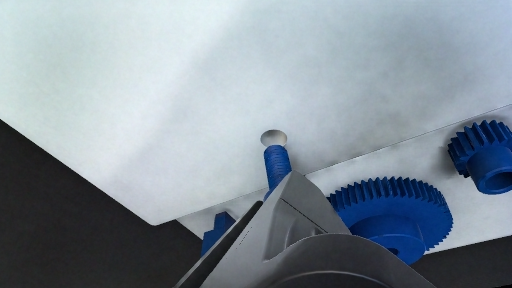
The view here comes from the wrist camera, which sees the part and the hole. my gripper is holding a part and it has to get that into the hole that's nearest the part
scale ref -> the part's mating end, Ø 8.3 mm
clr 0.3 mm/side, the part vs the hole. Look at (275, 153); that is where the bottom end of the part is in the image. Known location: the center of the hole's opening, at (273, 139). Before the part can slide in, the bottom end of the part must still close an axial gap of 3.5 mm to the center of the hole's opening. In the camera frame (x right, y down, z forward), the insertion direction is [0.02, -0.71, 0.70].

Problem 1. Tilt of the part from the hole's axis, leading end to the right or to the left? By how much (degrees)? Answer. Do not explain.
6 deg left

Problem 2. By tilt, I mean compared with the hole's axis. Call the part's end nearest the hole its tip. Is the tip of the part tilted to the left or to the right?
The tip is tilted to the left.

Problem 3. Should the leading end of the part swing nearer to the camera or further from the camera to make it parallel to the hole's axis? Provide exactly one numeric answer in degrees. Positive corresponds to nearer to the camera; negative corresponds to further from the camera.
5

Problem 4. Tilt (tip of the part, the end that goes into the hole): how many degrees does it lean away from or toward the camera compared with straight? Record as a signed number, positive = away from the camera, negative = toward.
5°

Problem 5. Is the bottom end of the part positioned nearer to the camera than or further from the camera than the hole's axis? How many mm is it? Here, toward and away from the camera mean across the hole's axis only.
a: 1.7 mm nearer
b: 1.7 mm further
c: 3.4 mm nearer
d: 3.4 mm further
d

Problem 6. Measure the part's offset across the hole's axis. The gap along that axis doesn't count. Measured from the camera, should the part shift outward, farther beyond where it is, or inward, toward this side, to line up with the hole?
Inward

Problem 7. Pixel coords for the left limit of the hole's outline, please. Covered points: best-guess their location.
(260, 139)

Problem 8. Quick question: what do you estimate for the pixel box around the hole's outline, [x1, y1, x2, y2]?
[260, 130, 286, 148]

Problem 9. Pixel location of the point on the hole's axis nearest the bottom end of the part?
(273, 146)

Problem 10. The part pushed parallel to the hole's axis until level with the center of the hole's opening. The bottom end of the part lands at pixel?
(275, 146)

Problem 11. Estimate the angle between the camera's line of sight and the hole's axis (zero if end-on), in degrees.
45

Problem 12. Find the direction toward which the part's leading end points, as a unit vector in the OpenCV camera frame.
[-0.09, -0.64, 0.76]
